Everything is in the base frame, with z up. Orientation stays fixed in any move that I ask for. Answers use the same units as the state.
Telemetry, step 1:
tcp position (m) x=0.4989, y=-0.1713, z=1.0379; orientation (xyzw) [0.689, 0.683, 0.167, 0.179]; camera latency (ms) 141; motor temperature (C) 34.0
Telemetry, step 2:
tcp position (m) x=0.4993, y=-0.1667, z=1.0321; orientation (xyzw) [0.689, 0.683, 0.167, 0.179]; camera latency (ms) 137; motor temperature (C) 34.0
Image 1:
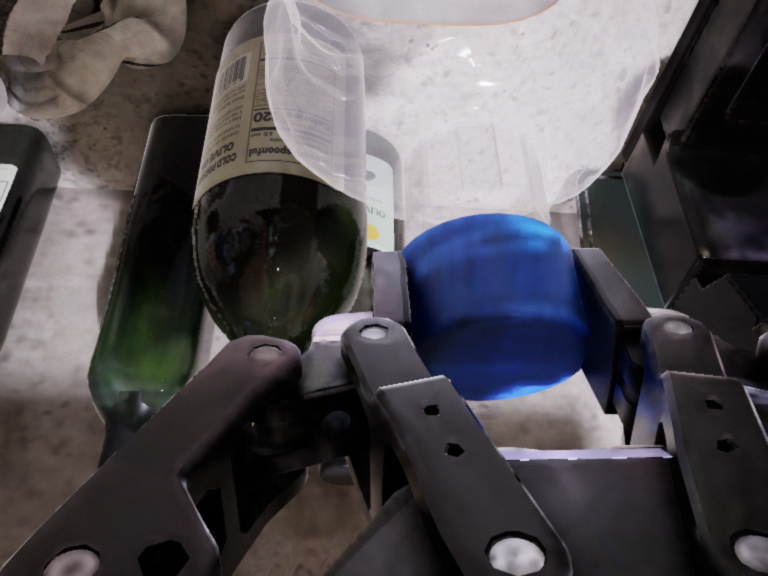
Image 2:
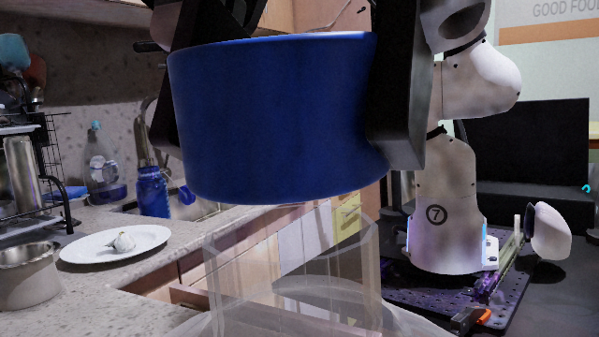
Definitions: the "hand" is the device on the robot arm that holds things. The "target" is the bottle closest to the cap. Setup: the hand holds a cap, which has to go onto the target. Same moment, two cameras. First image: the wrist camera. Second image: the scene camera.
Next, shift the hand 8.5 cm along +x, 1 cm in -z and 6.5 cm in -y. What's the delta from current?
x=0.0850, y=-0.0650, z=-0.0100
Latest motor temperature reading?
34.0 C
